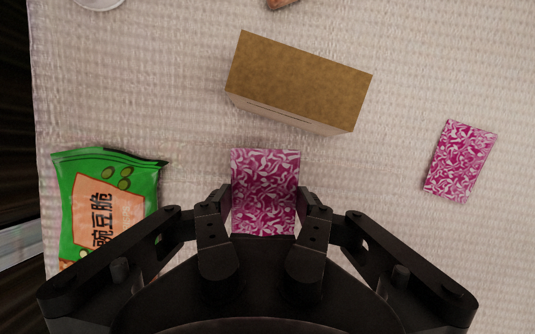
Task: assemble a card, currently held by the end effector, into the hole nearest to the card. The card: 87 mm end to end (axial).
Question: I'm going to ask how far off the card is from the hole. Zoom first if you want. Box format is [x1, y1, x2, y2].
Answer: [150, 10, 390, 250]
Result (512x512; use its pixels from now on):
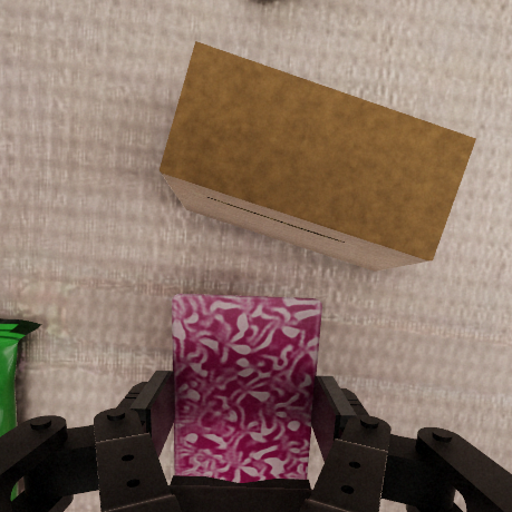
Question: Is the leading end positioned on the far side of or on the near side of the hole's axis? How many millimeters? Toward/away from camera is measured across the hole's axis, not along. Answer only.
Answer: near side, 12.7 mm
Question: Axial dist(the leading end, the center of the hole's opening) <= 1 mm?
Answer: no
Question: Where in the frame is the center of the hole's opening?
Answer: [276, 220]
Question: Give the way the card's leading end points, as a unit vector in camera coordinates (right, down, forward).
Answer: [0.04, -0.96, -0.26]
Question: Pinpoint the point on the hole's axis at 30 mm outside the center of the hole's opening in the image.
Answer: [253, 291]
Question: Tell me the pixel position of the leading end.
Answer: [247, 295]
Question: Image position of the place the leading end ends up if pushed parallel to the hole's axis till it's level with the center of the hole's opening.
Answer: [273, 211]
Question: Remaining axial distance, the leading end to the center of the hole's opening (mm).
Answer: 32.4 mm
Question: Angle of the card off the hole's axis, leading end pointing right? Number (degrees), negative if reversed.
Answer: -15
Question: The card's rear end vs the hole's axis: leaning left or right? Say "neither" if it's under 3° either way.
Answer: right
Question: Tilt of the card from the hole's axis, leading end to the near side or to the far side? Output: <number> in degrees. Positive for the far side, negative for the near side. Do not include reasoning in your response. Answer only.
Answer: -10
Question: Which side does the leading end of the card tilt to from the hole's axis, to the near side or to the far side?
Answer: near side
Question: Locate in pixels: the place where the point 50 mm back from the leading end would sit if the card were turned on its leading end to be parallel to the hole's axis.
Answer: [208, 418]
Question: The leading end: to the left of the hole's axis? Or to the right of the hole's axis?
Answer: left
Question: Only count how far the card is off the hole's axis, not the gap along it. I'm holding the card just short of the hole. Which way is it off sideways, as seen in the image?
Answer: Left.
